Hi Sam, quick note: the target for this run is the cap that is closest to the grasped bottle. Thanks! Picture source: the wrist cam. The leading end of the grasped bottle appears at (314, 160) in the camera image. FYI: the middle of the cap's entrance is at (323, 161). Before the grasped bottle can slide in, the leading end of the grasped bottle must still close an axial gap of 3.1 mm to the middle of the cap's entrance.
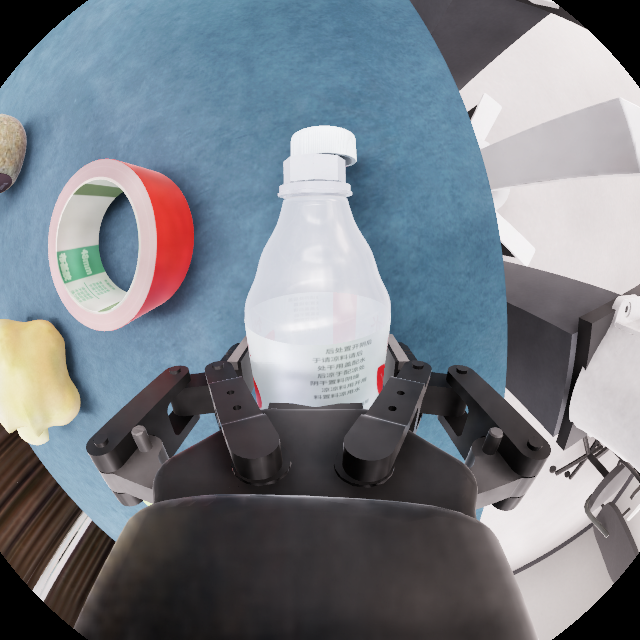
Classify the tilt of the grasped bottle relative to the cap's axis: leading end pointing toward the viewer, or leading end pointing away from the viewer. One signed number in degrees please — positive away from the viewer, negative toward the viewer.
-3.3
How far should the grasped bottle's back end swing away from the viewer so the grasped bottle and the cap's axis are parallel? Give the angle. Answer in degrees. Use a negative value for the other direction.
-3.3
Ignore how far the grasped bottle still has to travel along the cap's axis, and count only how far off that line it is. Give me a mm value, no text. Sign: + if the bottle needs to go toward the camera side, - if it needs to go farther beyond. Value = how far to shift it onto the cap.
-15.0
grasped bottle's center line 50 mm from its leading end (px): (316, 271)
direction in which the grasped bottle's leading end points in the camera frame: [-0.02, -0.93, -0.37]
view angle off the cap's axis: 75.0°
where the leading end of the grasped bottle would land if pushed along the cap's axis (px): (314, 153)
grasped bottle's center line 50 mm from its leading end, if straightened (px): (316, 272)
